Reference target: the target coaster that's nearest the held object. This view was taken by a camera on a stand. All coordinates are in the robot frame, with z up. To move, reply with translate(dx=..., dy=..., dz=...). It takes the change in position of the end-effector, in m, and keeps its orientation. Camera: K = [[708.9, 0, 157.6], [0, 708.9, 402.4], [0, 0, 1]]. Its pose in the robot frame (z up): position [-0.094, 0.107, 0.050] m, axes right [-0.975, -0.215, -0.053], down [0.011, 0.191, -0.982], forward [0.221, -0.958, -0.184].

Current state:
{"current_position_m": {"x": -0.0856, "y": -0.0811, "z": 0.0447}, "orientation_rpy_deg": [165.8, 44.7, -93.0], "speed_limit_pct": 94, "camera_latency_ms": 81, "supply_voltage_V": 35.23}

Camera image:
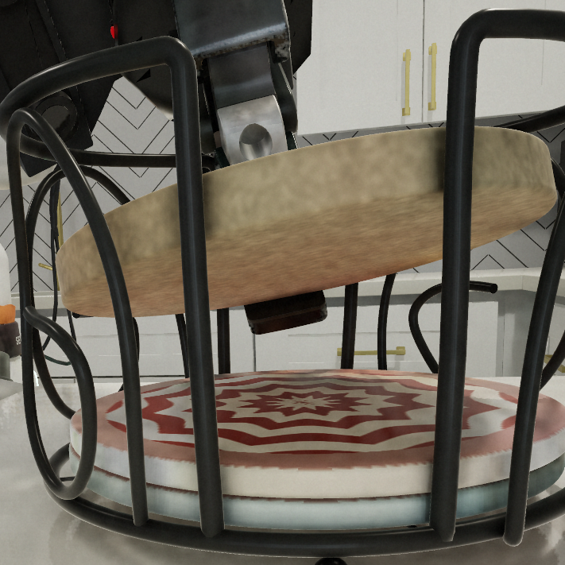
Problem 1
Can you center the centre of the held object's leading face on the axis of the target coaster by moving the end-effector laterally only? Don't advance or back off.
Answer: translate(dx=-0.0011, dy=-0.0004, dz=0.0000)
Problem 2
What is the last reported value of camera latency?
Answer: 81 ms
